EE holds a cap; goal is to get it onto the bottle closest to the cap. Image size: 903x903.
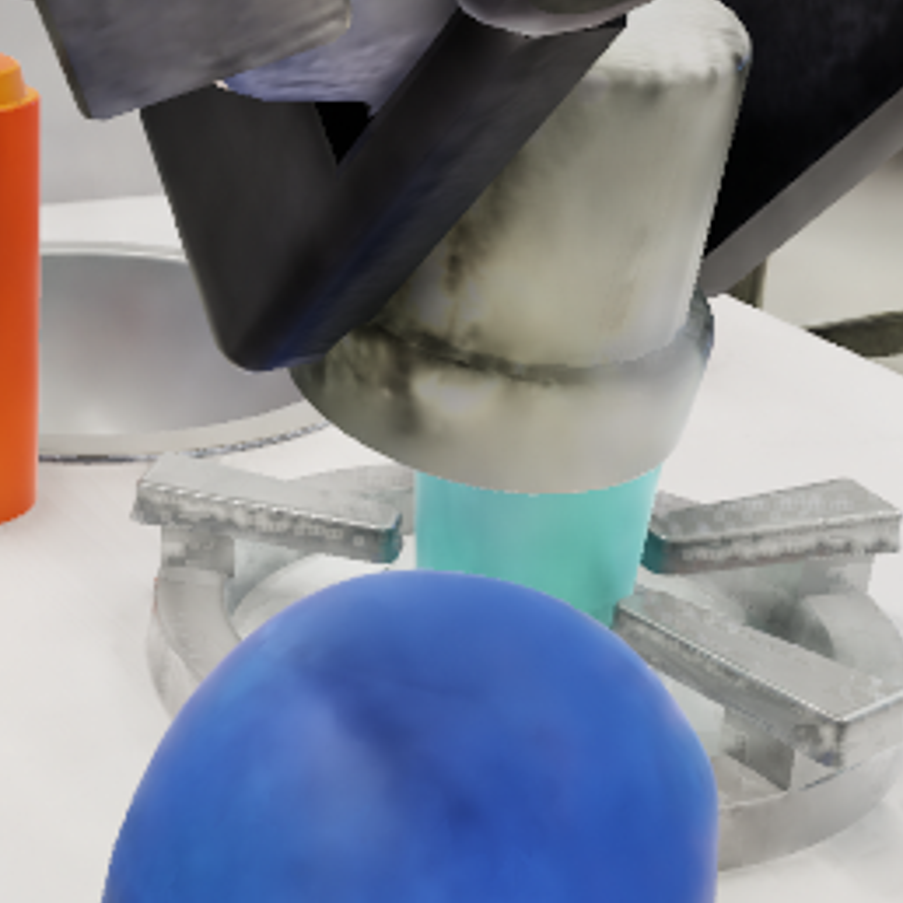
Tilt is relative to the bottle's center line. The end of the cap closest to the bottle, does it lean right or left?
It leans left.
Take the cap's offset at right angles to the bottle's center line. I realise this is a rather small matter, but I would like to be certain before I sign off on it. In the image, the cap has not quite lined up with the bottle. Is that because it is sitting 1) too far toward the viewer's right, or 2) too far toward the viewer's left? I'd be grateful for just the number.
1
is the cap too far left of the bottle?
no
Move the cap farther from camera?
Yes
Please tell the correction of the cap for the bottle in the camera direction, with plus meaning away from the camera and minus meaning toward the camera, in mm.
+0.8 mm
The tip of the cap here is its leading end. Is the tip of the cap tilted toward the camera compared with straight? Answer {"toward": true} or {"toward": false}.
{"toward": false}
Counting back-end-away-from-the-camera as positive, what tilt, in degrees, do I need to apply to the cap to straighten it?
11 degrees
